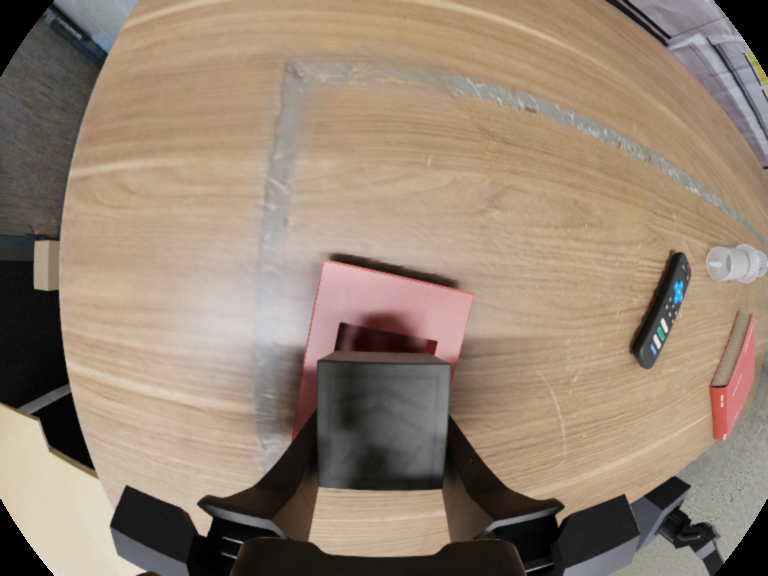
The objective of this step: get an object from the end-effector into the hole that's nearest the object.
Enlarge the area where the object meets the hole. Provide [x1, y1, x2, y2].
[230, 260, 480, 510]
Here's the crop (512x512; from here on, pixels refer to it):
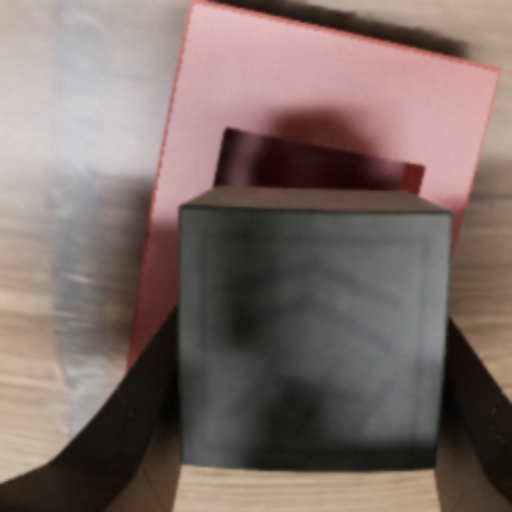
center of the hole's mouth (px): (304, 250)
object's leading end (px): (309, 289)
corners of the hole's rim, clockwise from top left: (224, 126), (426, 165), (374, 352), (186, 325)
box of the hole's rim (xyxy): [186, 126, 426, 352]
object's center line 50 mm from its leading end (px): (312, 348)
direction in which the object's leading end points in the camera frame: [-0.02, 0.14, 0.99]
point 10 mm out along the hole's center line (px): (308, 264)
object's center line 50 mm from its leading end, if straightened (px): (338, 392)
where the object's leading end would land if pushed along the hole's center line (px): (306, 276)

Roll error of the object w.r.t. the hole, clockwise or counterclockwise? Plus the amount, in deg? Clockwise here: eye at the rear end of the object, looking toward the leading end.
counterclockwise, 10 degrees

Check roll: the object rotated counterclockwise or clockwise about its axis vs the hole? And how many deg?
counterclockwise, 10 degrees

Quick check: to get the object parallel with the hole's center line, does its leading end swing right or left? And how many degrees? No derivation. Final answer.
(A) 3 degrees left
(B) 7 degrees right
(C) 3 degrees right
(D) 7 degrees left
A

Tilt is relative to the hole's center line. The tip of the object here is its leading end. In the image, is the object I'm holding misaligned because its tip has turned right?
Yes

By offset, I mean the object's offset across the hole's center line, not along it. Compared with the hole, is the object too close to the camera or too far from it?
Too far

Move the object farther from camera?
No

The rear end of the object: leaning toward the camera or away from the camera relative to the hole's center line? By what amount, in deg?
toward, 13 degrees

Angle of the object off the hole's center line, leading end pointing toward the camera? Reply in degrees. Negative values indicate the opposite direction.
-13
